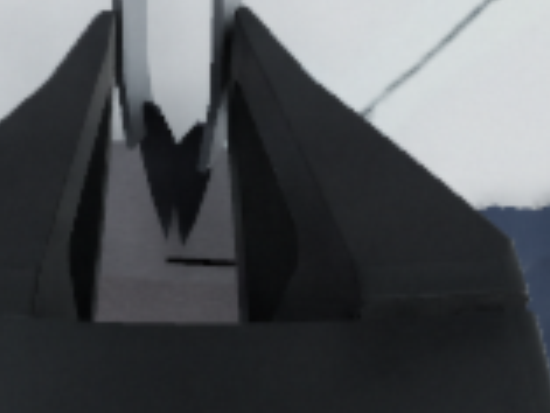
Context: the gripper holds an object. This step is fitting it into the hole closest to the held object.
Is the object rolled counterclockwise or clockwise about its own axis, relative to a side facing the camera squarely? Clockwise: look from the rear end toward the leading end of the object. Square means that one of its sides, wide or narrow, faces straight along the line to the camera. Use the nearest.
Clockwise
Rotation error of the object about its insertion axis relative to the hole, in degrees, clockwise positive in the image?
+27.0
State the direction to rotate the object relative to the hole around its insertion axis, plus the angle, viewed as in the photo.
counterclockwise, 27.0°
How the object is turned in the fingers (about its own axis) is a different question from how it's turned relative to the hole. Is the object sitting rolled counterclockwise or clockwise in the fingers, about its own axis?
Clockwise
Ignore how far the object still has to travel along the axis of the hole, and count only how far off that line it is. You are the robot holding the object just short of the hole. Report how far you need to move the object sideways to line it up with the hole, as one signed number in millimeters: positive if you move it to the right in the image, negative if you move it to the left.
+7 mm
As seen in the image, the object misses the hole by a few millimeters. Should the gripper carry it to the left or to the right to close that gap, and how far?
To the right, 7 mm
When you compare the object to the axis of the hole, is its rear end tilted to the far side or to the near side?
Near side
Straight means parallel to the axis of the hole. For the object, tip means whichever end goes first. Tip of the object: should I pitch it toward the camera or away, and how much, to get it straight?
Toward, 3.3°
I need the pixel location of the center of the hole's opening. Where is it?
(202, 262)
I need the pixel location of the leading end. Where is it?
(174, 245)
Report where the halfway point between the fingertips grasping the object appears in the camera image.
(170, 32)
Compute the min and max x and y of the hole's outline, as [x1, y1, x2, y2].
[166, 257, 239, 266]
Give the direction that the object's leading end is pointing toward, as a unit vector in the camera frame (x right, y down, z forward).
[0.00, 0.80, 0.59]
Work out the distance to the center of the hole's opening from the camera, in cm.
16.8 cm
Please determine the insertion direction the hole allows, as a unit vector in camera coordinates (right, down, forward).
[-0.01, 0.84, 0.55]
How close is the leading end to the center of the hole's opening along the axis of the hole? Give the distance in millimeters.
6 mm
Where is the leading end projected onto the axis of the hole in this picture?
(204, 245)
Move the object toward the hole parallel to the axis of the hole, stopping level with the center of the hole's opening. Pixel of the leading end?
(174, 262)
